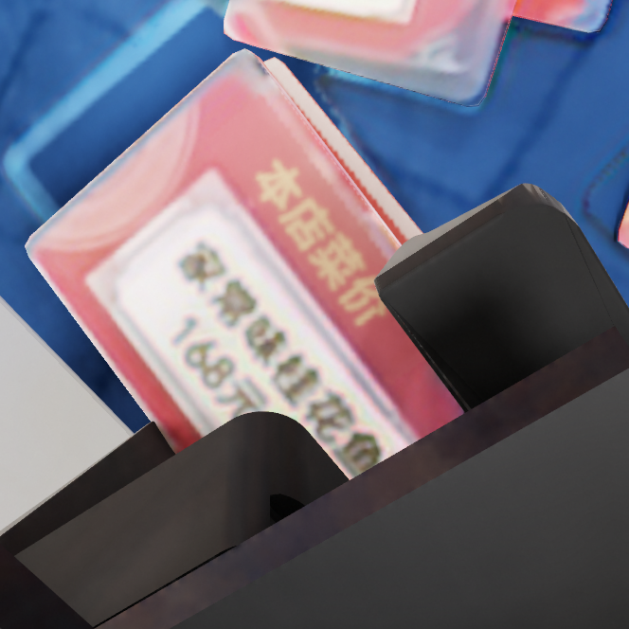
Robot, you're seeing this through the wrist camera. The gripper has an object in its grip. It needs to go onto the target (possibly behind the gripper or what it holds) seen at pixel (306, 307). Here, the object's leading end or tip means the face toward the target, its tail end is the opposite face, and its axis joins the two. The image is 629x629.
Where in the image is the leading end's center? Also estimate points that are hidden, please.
(281, 344)
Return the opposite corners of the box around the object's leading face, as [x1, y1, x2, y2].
[28, 44, 562, 622]
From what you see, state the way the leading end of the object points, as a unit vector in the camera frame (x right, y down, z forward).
[0.24, -0.15, 0.96]
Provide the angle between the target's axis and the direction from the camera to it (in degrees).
9°
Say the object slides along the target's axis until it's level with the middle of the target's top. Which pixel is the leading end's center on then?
(301, 324)
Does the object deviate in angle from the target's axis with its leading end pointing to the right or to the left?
right
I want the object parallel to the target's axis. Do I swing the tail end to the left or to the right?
right
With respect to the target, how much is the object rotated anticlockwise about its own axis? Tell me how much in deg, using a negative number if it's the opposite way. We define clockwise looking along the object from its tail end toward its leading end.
-2
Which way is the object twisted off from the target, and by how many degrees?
Clockwise, 2°
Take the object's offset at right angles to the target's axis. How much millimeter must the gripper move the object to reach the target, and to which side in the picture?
1.0 mm to the right
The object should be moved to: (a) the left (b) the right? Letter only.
b
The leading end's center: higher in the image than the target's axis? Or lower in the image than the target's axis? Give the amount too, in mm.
lower, 3.8 mm
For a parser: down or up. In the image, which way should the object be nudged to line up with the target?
up
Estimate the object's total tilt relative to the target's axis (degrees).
7°
